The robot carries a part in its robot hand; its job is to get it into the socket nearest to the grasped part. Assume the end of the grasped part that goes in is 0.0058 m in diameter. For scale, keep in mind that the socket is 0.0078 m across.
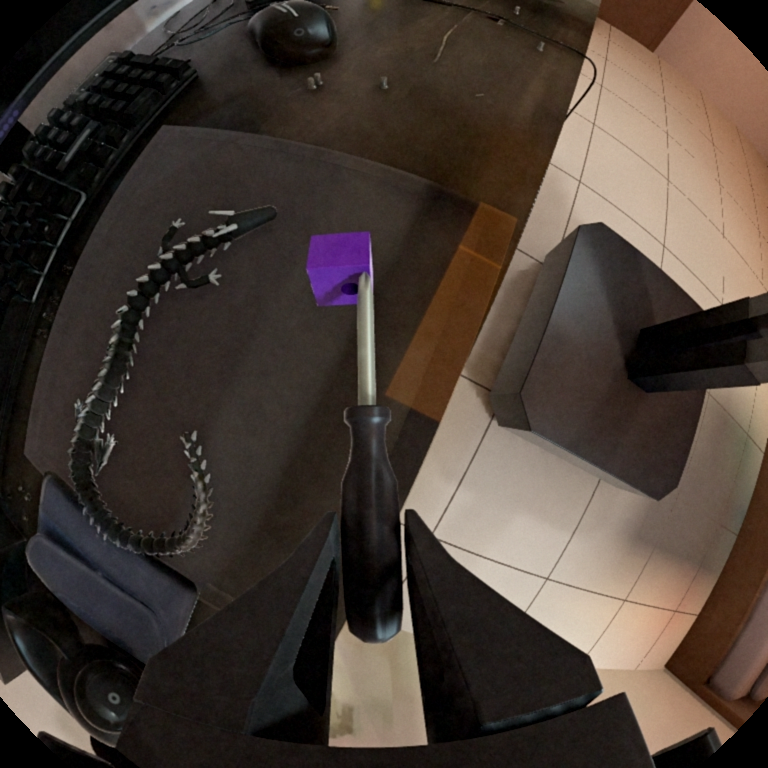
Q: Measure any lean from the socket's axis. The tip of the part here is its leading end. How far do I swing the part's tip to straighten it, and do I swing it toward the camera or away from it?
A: 9°, away from the camera

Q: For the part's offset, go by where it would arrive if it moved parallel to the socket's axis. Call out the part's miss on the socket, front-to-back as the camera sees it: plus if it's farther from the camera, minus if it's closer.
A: -10.2 mm

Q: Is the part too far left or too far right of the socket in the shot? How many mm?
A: Right, 5.5 mm

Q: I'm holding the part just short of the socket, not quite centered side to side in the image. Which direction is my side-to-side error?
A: Rightward.

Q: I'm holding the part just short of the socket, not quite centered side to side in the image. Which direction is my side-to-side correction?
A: Leftward.
